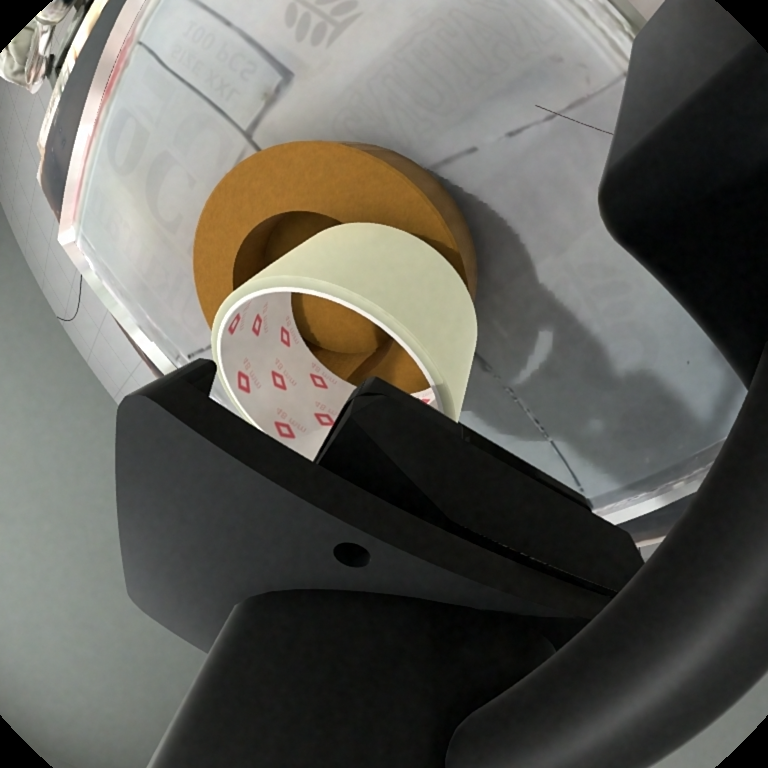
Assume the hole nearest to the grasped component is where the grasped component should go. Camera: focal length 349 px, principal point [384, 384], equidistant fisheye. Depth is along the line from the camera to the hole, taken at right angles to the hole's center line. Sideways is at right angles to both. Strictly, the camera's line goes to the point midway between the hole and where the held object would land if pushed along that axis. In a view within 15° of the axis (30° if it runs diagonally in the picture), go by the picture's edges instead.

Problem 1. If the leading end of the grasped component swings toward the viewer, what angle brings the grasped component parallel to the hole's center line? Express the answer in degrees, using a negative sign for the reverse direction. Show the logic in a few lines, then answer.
If it were straight, the grasped component would be seen about 34° from end-on
It's seen about 38° from end-on
Its back end leans 38 - 34 = 4° away from the viewer, so its leading end points toward the viewer
Answer: -4
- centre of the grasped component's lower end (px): [372, 323]
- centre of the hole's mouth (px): [306, 304]
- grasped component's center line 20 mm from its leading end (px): [352, 351]
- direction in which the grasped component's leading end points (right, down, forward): [0.32, -0.64, 0.70]
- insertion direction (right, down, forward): [0.30, -0.58, 0.76]
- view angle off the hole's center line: 39°
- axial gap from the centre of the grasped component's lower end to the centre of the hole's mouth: 7.6 mm
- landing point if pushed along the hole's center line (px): [377, 316]
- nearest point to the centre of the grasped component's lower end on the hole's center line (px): [298, 311]
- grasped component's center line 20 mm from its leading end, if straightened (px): [353, 348]
